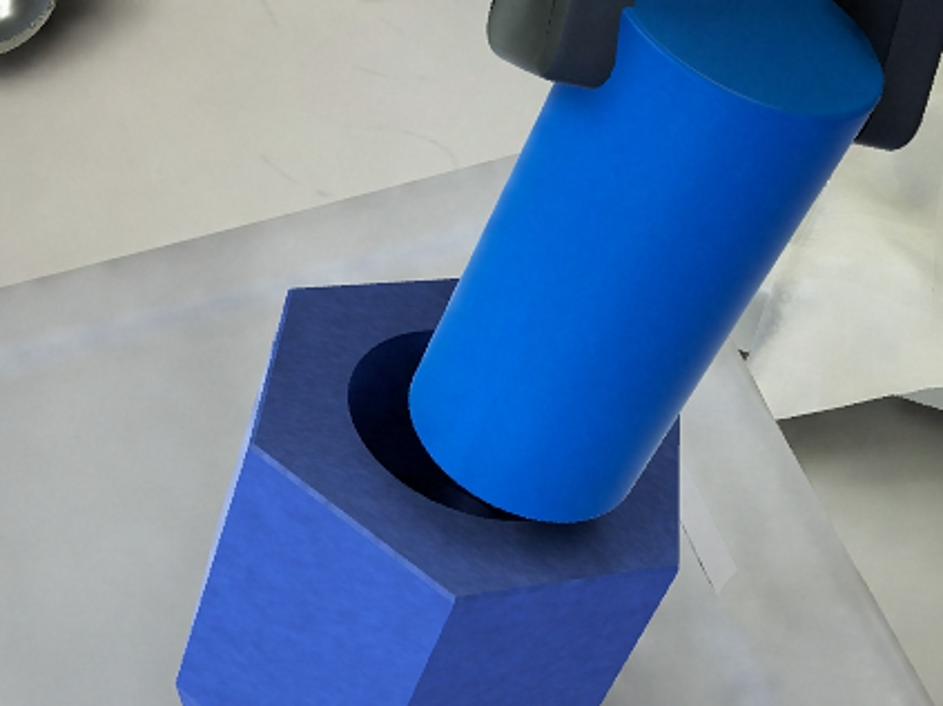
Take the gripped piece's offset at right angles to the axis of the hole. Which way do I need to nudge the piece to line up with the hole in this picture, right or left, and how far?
Left, 5.6 mm
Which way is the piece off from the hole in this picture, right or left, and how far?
Right, 5.6 mm
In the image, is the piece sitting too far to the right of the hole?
Yes
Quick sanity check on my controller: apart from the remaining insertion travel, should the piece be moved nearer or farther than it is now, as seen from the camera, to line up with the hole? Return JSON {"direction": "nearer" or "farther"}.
{"direction": "farther"}
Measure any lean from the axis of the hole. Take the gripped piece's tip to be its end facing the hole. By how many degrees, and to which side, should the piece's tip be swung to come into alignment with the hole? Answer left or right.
4 degrees, right
